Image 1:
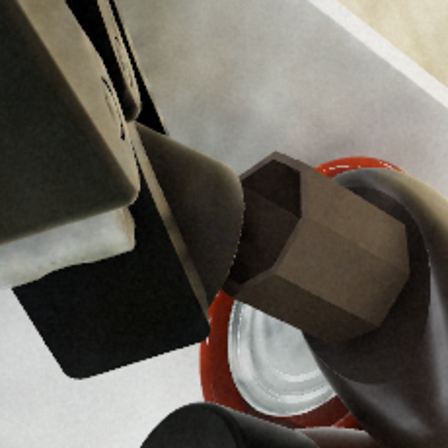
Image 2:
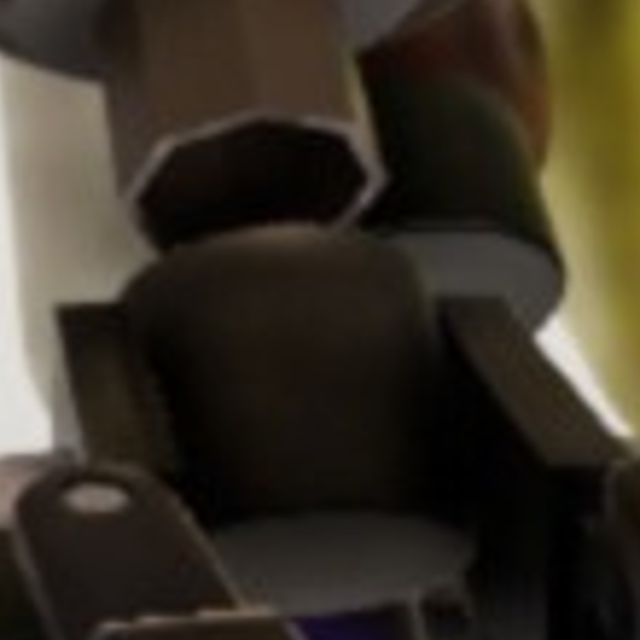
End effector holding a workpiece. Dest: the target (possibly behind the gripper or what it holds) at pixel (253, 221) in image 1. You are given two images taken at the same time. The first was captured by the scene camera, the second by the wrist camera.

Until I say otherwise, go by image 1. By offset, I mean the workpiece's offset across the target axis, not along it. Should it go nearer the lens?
Yes
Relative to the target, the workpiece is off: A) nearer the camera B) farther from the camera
B
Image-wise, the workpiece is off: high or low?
Low
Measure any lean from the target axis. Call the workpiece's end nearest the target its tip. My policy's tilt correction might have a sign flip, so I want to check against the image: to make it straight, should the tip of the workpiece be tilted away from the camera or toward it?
The tip should be tilted away from the camera.
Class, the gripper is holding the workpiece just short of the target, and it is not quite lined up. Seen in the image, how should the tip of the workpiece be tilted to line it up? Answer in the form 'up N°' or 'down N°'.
down 3.9°
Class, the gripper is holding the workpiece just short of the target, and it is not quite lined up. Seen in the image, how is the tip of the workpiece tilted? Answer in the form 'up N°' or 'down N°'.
up 3.9°
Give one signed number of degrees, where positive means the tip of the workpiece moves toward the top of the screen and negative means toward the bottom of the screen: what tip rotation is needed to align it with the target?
-3.9
